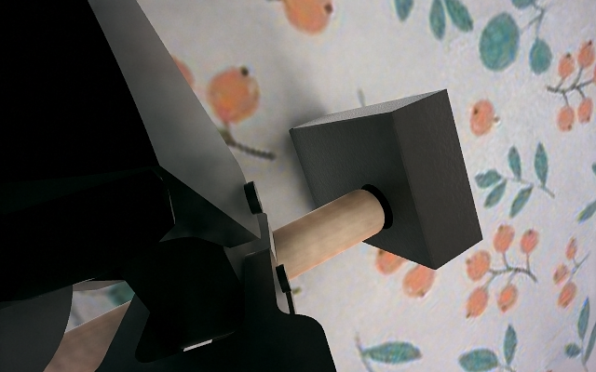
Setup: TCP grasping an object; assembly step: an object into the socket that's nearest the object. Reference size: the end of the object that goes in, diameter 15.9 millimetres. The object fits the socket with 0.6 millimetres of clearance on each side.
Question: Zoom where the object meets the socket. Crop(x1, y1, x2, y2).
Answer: crop(250, 110, 440, 300)
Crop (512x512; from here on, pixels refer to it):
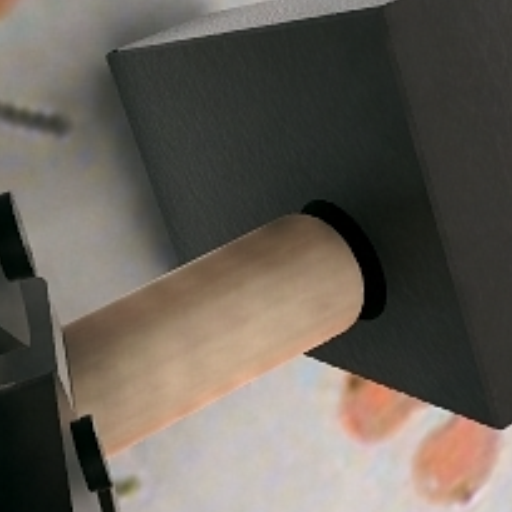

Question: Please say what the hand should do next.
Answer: Swing the object's tail end 3° away from the camera, pivoting on its leading end. Shift the object 3.2 mm away from the camera. Then guide it straight in.

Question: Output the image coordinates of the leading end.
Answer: (336, 260)

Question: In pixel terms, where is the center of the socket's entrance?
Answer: (340, 260)

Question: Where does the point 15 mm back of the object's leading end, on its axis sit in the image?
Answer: (240, 310)

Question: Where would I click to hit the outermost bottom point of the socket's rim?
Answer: (373, 319)

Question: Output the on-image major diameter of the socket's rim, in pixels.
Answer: 134

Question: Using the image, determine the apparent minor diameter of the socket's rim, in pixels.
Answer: 66

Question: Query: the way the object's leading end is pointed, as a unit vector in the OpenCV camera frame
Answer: [0.85, -0.37, 0.38]

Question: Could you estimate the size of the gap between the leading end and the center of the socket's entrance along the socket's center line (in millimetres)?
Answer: 2.3

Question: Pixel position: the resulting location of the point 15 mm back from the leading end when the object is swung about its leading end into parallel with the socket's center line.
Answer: (239, 311)

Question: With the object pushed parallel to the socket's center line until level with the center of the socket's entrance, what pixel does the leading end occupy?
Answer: (350, 253)
